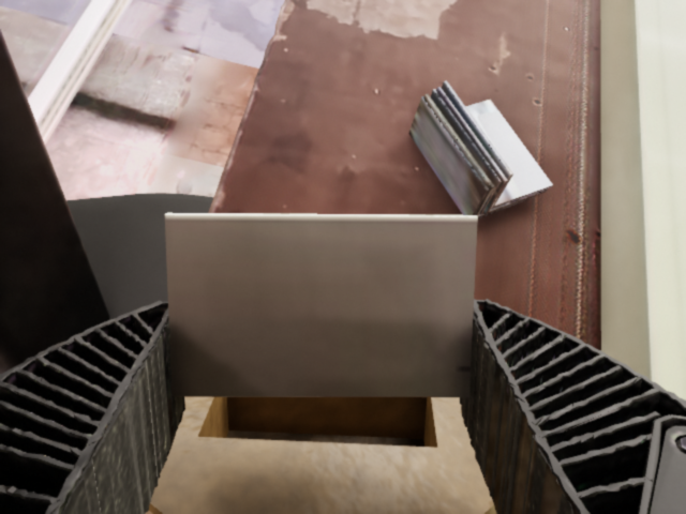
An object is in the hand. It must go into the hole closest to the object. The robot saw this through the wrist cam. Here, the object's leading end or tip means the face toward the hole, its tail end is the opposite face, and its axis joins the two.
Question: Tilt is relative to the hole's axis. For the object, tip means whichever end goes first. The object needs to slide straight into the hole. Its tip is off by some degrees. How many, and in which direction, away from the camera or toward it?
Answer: 11 degrees, toward the camera.
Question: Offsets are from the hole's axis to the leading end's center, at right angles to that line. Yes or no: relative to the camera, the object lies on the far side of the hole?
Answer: No
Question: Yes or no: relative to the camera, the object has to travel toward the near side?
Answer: No
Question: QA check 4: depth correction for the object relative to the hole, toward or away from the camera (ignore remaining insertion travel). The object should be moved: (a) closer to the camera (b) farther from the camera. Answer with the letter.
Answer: b
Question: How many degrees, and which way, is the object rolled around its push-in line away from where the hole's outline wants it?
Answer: 4° counterclockwise.
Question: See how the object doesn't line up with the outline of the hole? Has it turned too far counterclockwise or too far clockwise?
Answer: counterclockwise
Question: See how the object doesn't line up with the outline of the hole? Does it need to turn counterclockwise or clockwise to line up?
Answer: clockwise
